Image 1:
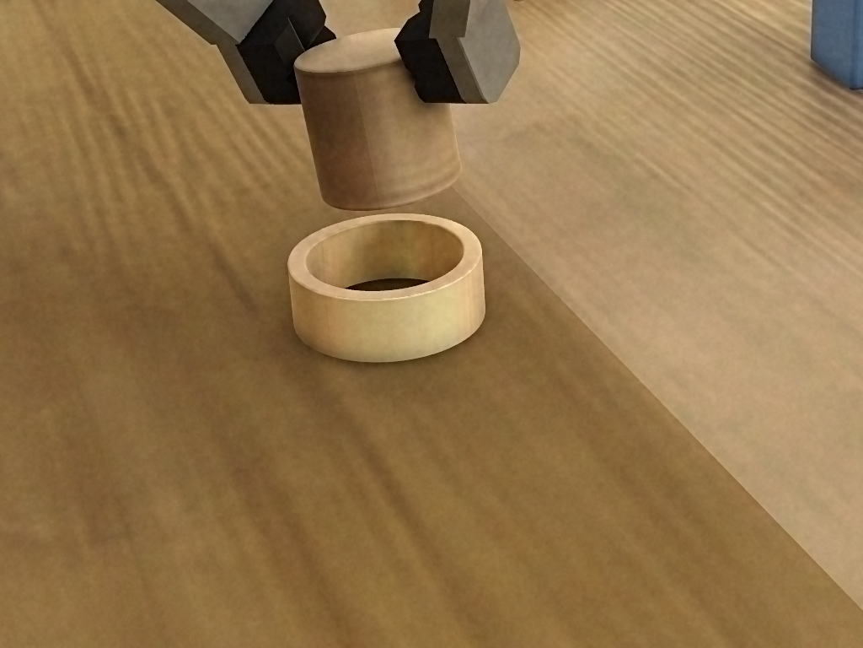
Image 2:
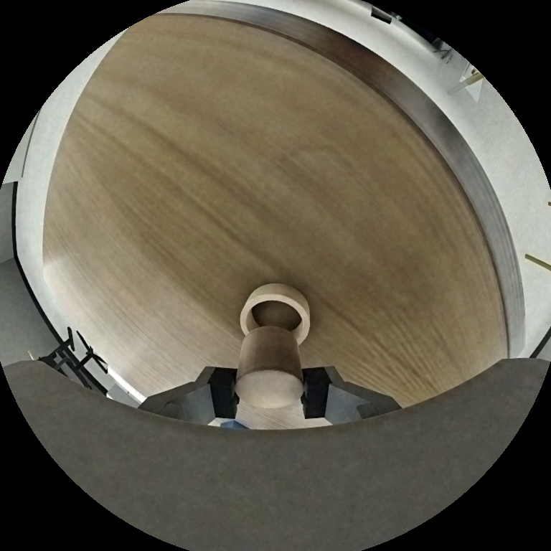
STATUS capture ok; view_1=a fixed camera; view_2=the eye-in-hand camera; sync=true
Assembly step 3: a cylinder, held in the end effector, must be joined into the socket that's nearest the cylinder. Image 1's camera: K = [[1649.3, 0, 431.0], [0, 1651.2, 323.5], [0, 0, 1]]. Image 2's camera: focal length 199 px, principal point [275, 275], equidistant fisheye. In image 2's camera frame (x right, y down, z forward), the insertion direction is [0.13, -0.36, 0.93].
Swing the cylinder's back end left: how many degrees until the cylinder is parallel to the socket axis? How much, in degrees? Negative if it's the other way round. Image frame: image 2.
8

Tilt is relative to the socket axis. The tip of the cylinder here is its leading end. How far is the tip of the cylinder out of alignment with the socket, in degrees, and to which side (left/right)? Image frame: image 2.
8 degrees, left

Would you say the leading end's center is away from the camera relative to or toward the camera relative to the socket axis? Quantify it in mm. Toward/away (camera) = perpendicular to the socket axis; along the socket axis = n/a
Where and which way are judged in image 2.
Away, 4 mm

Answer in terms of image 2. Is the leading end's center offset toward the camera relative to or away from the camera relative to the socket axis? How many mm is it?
Away, 4 mm
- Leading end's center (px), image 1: [392, 185]
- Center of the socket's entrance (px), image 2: [274, 325]
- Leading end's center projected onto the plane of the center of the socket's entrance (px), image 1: [396, 246]
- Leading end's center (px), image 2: [270, 347]
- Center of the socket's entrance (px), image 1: [384, 254]
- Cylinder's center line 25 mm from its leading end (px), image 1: [368, 67]
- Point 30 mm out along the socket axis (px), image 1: [373, 118]
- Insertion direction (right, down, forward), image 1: [0.06, 0.88, 0.48]
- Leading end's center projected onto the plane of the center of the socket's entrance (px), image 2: [273, 331]
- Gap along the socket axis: 14 mm

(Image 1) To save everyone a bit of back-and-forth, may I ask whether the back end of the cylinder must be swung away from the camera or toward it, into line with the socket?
Toward

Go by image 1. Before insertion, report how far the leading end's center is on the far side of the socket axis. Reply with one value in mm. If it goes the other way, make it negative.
3
